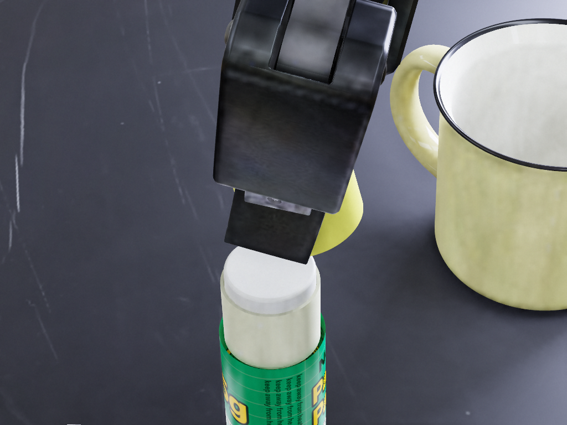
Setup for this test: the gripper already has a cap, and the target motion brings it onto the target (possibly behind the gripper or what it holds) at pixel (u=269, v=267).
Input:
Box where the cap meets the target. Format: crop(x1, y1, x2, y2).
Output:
crop(200, 90, 450, 340)
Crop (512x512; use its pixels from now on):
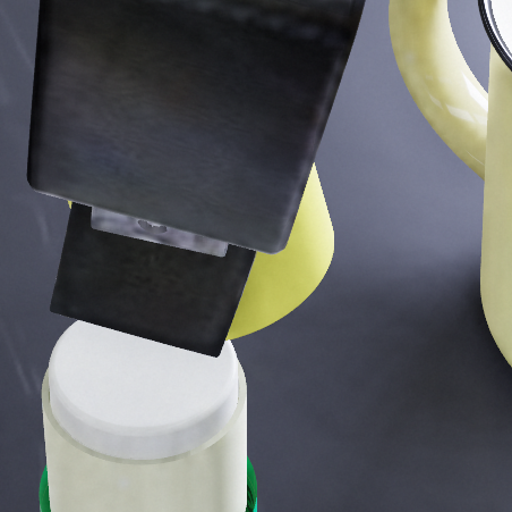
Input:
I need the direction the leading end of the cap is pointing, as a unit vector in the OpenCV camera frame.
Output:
[0.24, 0.73, 0.64]
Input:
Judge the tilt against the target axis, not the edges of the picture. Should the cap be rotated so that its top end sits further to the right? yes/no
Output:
yes
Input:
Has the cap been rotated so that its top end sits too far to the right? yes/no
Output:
no
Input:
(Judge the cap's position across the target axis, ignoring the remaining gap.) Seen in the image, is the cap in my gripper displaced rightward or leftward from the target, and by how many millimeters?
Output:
Rightward, 9.8 mm
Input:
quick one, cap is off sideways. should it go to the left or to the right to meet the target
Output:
to the left
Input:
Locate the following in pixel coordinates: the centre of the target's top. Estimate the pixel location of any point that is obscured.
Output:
[142, 362]
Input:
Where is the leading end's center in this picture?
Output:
[216, 260]
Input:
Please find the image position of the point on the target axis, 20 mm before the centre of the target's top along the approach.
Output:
[138, 250]
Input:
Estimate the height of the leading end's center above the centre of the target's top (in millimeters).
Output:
18.8 mm
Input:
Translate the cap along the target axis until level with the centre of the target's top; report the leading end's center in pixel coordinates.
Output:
[217, 366]
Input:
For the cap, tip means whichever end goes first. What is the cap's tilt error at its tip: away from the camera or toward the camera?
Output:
The tip is off by 2° toward the camera.
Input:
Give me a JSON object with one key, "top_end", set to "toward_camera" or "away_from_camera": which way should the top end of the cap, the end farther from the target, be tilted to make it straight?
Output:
{"top_end": "toward_camera"}
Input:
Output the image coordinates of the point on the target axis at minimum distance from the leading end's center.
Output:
[138, 257]
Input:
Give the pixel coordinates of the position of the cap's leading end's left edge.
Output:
[99, 283]
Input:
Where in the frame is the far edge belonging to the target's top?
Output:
[141, 296]
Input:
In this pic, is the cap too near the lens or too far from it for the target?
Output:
Too near
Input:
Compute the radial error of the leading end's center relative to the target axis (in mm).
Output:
9.8 mm
